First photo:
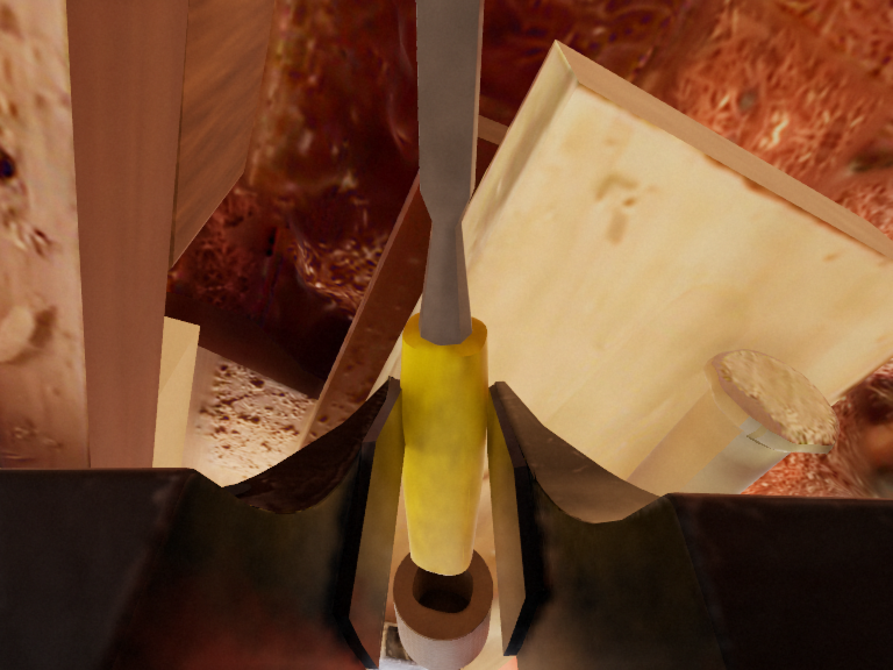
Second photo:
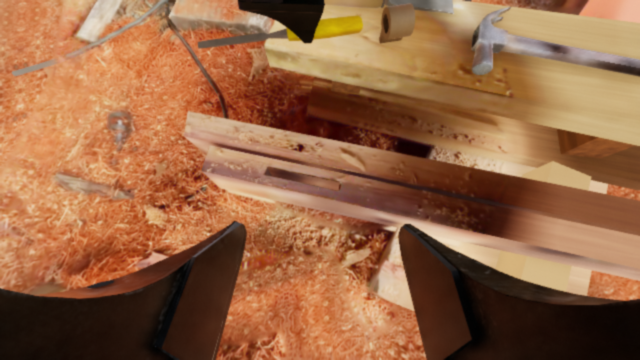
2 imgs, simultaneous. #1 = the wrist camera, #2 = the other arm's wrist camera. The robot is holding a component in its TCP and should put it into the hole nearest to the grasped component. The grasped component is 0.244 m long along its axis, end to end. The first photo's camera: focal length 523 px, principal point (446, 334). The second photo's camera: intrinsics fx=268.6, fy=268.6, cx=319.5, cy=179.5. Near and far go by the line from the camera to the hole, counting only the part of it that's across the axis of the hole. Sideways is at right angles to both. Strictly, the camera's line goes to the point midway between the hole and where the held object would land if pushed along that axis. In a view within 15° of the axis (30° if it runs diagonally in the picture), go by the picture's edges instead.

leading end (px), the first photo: (441, 557)
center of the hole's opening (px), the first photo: (443, 585)
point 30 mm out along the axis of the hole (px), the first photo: (442, 551)
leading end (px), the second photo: (362, 23)
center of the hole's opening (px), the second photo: (385, 23)
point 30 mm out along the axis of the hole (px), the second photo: (366, 26)
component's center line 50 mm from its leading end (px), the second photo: (329, 28)
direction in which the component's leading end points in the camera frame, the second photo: [0.99, -0.15, 0.04]
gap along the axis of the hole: 38.1 mm
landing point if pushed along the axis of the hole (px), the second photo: (386, 20)
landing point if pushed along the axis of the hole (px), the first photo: (442, 600)
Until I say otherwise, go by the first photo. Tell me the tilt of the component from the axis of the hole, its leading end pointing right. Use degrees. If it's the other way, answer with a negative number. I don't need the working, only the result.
-1
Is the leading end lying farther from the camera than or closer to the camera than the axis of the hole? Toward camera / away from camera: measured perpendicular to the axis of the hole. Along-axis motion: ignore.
closer
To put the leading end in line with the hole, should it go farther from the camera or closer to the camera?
farther
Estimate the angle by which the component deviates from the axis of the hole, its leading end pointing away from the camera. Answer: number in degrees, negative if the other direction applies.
0
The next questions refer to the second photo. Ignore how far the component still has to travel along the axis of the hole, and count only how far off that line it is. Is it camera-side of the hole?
Yes.
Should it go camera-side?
No.
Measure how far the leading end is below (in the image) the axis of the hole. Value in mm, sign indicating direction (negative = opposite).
-4.5
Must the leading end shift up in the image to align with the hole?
no
